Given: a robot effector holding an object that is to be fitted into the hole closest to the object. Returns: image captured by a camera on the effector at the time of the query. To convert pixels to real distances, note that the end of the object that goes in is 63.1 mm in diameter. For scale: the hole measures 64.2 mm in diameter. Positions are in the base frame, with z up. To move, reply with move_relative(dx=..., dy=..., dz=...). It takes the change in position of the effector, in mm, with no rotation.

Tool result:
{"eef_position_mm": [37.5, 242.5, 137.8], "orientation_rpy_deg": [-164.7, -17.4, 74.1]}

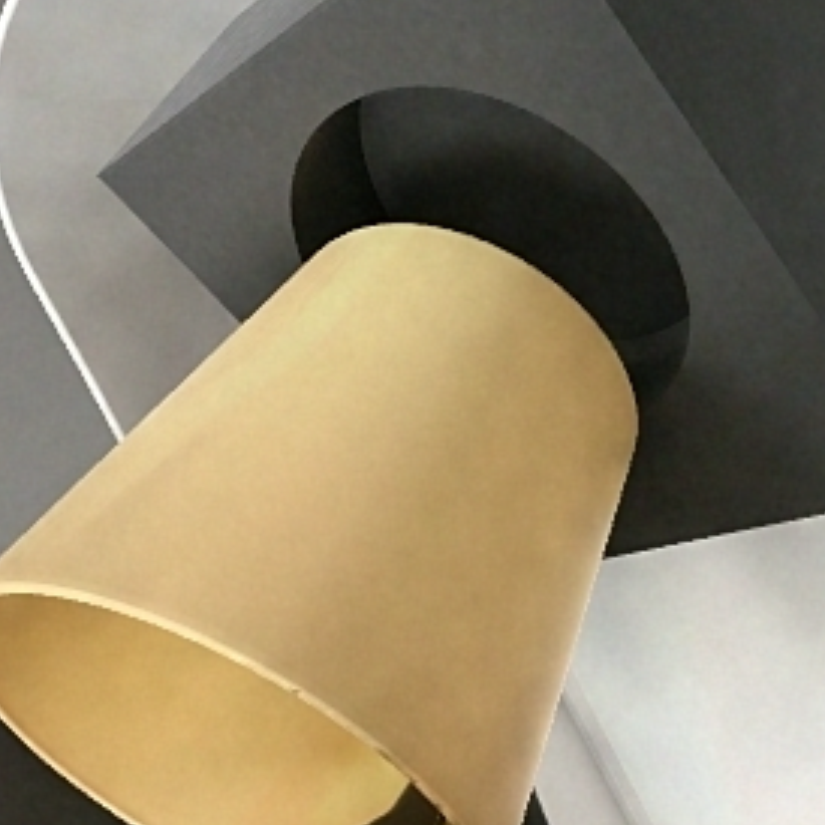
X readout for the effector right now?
37.5 mm
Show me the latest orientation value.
[-164.7, -17.4, 74.1]
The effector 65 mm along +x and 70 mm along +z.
move_relative(dx=65.0, dy=0.0, dz=70.0)
